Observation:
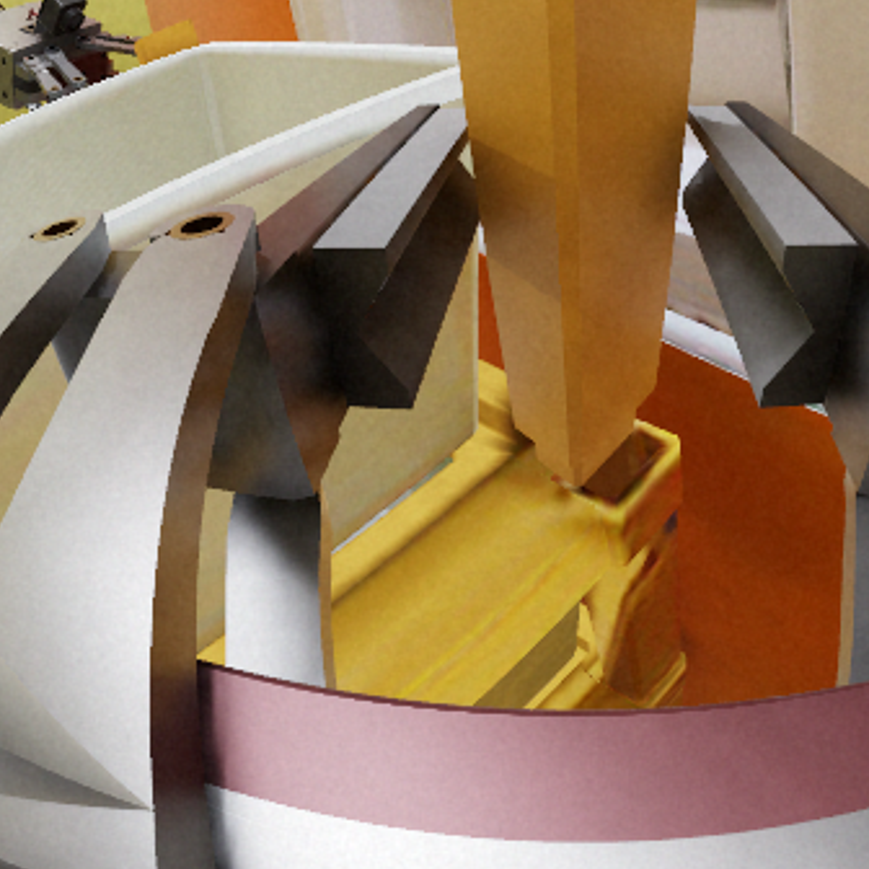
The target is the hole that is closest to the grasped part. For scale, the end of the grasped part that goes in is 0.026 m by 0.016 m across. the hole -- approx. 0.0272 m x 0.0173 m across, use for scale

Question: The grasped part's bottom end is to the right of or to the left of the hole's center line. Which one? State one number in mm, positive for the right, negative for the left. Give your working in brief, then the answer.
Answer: Lower end at [586, 440], hole at [615, 460]
Gap along the axis ≈ 16.3 mm
Pushed straight in, it lands at [593, 479]
Its miss has a component of 24.9 px to the left
Scale that way ≈ 3.39 px/mm
Offset = 24.9 / 3.39 = 7.3 mm
=> -7.3
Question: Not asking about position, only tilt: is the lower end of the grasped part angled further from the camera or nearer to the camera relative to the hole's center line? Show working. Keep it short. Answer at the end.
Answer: If it were straight, the grasped part would be seen about 46° from end-on
It's seen about 30° from end-on
Its upper end leans 46 - 30 = 16° nearer to the camera, so its lower end points further from the camera
=> Further
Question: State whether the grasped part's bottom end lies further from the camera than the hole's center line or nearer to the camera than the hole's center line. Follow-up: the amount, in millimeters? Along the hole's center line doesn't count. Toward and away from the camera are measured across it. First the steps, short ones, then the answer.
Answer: Lower end at [586, 440], hole at [615, 460]
Gap along the axis ≈ 16.3 mm
Pushed straight in, it lands at [593, 479]
Its miss has a component of 15.7 px nearer to the camera
Scale that way ≈ 2.42 px/mm
Offset = 15.7 / 2.42 = 6.5 mm
=> 6.5 mm nearer
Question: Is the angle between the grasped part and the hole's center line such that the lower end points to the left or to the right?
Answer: Left
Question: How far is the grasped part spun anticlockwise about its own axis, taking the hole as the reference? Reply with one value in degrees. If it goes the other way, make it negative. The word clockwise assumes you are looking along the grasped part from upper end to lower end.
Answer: -1
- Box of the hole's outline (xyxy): [564, 423, 664, 500]
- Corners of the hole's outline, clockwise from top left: [564, 476], [619, 423], [664, 442], [610, 500]
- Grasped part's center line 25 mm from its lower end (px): [585, 390]
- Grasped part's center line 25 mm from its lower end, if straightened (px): [574, 371]
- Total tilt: 17°
